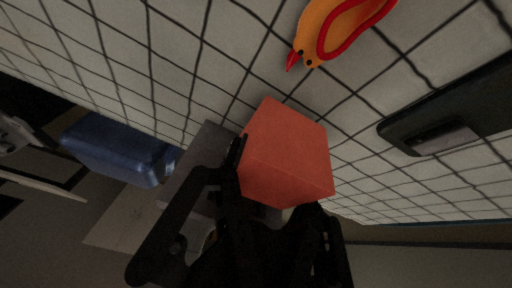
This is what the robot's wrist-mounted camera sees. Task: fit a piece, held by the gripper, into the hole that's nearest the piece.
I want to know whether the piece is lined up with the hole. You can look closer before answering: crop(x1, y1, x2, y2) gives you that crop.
crop(200, 80, 340, 220)
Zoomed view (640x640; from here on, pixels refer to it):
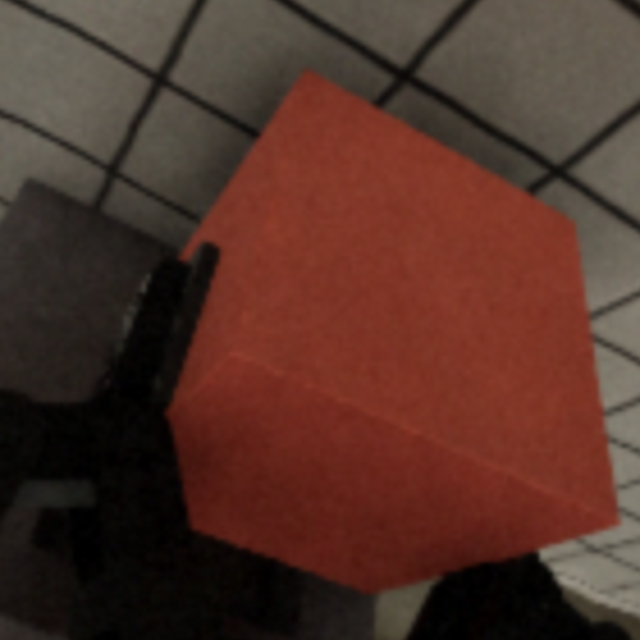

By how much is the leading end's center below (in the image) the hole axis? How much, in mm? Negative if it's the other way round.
-4.2

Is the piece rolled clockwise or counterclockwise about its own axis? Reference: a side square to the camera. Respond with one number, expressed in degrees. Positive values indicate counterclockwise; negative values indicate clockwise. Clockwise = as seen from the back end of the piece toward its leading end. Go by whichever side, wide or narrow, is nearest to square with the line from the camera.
33.8

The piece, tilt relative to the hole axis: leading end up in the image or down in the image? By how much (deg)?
down, 1.1°

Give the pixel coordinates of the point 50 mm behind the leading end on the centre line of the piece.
x=382, y=317

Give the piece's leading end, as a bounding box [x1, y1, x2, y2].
[93, 252, 390, 596]

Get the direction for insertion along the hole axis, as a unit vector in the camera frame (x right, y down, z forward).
[-0.43, 0.49, 0.76]

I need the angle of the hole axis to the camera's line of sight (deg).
28.0°

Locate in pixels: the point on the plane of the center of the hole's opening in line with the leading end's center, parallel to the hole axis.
x=224, y=445

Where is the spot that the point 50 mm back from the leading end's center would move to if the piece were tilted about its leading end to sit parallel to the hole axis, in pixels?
x=380, y=320
